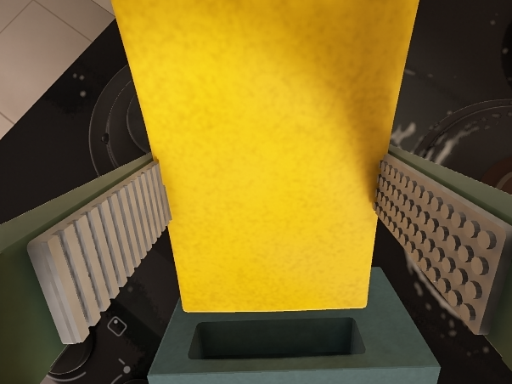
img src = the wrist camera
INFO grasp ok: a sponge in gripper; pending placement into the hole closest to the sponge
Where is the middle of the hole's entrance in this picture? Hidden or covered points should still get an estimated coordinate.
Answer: [276, 337]
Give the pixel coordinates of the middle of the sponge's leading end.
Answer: [274, 295]
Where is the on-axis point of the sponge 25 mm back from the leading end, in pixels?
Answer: [273, 252]
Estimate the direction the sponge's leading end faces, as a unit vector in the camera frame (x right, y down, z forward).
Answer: [0.03, 0.88, 0.47]
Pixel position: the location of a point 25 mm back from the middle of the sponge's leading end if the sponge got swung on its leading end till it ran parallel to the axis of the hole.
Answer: [272, 248]
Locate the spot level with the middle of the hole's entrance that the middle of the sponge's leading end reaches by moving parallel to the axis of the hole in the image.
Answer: [276, 340]
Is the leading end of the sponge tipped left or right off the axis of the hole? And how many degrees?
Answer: 0.4 deg left
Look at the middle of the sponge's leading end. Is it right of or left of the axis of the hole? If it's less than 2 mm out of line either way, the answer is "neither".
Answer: neither
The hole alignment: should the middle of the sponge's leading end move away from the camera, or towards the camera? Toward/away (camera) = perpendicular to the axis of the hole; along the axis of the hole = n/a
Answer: Away
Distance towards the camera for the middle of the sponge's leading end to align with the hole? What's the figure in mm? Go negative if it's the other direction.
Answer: -2.0
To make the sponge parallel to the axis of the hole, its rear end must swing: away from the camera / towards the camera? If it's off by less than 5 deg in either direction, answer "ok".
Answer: Away
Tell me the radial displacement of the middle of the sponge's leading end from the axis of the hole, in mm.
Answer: 2.0
